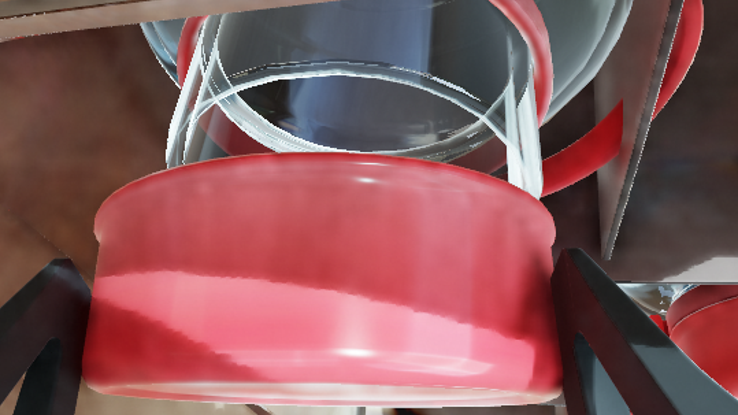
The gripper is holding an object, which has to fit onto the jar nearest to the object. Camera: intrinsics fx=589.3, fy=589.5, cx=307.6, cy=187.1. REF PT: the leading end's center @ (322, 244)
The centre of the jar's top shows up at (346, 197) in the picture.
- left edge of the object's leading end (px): (107, 240)
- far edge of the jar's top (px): (335, 274)
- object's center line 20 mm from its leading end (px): (321, 324)
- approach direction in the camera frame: [0.13, -0.83, 0.54]
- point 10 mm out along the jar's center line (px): (342, 229)
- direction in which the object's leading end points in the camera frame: [0.02, -0.93, 0.38]
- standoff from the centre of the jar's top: 0.0153 m
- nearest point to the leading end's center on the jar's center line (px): (340, 248)
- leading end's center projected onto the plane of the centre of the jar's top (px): (329, 193)
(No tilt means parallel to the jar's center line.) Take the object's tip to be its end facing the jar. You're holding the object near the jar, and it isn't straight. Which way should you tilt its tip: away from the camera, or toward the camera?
away
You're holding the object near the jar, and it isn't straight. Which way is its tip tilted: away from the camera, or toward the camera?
toward
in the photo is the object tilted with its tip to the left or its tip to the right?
left
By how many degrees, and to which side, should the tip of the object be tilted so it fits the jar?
7° to the right
